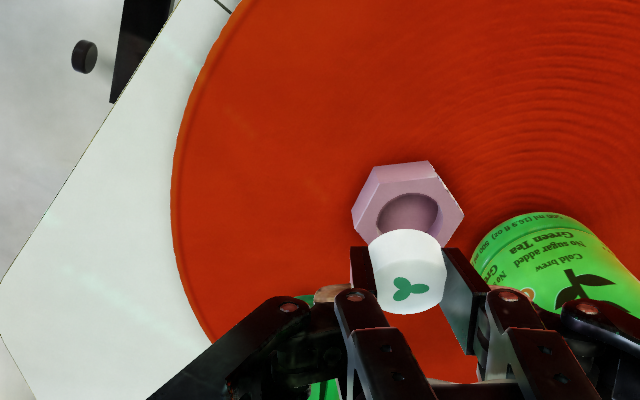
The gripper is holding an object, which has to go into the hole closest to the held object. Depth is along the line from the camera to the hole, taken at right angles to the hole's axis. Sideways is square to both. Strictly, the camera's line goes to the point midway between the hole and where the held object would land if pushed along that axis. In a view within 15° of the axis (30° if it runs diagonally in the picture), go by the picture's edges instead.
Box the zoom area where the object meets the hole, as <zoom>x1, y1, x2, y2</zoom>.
<zoom>300, 140, 500, 340</zoom>
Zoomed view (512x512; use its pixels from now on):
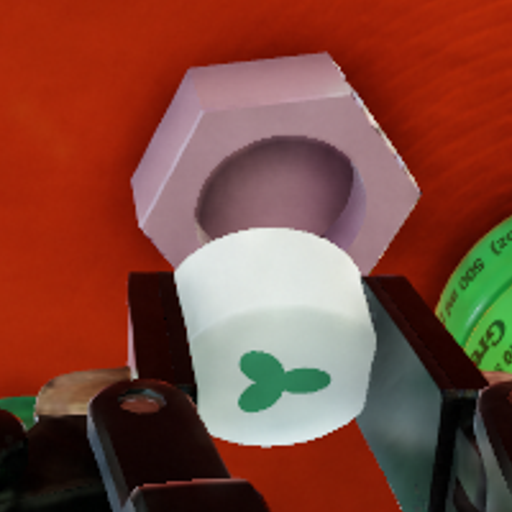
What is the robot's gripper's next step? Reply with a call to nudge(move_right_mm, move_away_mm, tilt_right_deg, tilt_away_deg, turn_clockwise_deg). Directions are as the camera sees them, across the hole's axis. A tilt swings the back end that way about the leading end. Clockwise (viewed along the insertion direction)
nudge(7.9, 11.8, 5, -8, 0)
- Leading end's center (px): (261,300)
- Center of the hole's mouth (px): (280,211)
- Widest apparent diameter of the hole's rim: 174 px
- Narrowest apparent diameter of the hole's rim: 144 px
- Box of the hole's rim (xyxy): [194, 135, 366, 282]
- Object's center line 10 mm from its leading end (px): (270,348)
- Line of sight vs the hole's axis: 33.4°
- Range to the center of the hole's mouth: 21.7 cm
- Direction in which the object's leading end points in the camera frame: [0.01, -0.60, 0.80]
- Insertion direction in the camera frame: [-0.02, -0.47, 0.88]
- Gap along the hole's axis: 39.5 mm
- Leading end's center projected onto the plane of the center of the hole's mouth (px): (221,174)
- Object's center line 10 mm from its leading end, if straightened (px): (274,340)
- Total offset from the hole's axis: 14.2 mm
